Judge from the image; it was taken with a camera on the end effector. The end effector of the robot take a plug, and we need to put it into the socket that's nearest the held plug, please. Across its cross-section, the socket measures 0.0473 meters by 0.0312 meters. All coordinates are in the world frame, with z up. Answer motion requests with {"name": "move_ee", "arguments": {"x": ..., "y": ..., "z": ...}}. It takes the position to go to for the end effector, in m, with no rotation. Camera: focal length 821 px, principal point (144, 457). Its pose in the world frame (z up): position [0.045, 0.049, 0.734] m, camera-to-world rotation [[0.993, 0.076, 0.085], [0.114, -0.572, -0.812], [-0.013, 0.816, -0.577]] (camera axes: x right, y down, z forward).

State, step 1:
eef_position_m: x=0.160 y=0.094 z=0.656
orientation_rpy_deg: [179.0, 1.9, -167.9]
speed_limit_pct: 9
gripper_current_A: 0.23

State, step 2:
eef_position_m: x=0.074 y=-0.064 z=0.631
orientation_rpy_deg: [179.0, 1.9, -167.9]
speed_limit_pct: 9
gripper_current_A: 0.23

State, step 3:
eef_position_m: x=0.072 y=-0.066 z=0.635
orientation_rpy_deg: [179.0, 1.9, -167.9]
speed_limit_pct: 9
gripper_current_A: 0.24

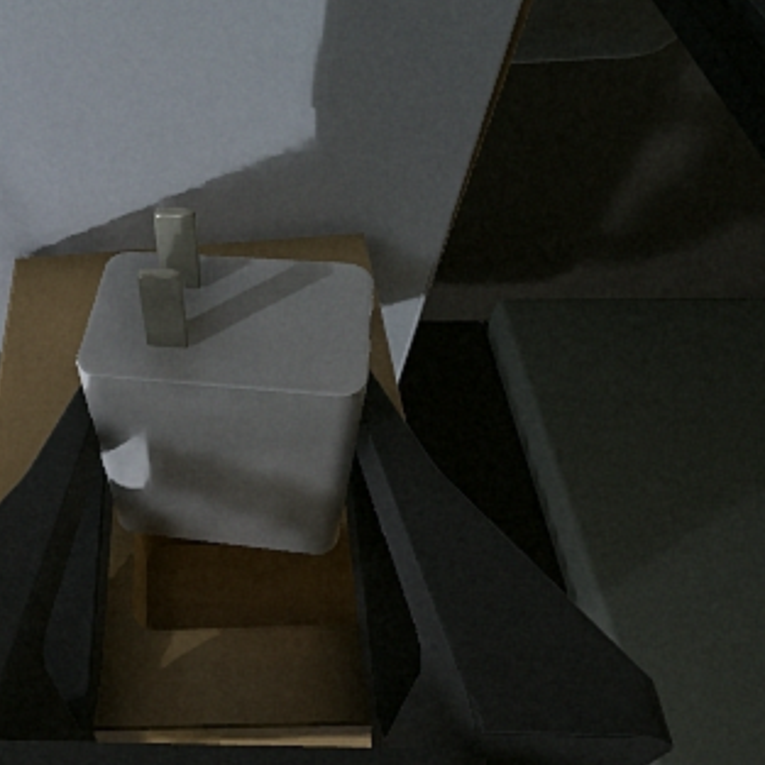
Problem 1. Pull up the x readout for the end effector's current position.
0.072

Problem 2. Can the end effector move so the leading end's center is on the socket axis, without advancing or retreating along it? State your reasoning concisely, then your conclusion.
Now at x=0.072 y=-0.066 z=0.635
Move by x=0.003 y=0.001 z=0.015
x: 0.072 + 0.003 = 0.075
y: -0.066 + 0.001 = -0.065
z: 0.635 + 0.015 = 0.650
Final answer: {"name": "move_ee", "arguments": {"x": 0.075, "y": -0.065, "z": 0.650}}
